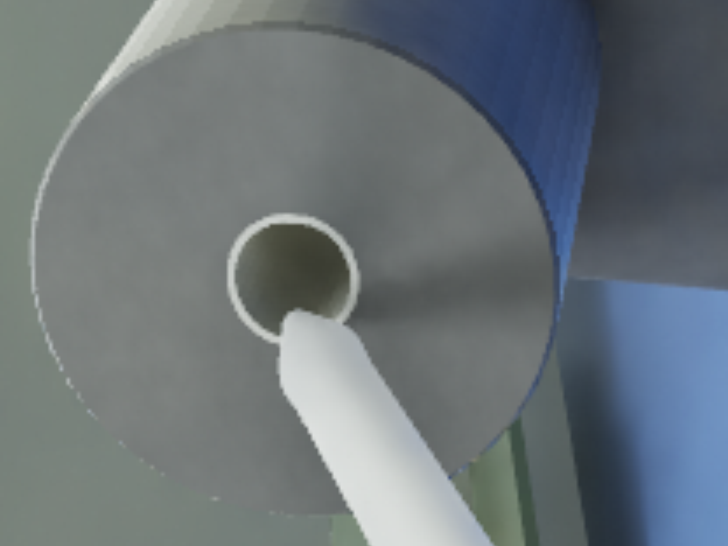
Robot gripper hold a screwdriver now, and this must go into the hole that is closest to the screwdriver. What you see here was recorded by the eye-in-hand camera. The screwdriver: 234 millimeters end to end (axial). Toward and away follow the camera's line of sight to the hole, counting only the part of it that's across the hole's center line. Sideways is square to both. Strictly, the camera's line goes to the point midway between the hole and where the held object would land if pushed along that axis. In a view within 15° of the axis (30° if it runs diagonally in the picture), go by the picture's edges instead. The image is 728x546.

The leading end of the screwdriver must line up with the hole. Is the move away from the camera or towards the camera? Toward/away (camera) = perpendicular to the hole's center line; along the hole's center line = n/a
towards
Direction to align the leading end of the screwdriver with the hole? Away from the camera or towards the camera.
towards
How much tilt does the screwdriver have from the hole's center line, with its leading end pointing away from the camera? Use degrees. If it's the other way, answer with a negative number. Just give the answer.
14
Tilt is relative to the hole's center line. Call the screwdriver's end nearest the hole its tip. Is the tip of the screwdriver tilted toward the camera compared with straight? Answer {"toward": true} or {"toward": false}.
{"toward": false}
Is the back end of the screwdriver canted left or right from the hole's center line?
right
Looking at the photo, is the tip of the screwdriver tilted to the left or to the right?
To the left.
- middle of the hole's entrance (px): [292, 281]
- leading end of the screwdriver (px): [297, 324]
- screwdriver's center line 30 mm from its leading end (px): [372, 466]
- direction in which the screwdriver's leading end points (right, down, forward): [-0.22, -0.25, 0.94]
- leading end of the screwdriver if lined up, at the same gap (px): [286, 294]
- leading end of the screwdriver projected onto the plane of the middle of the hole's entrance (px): [302, 310]
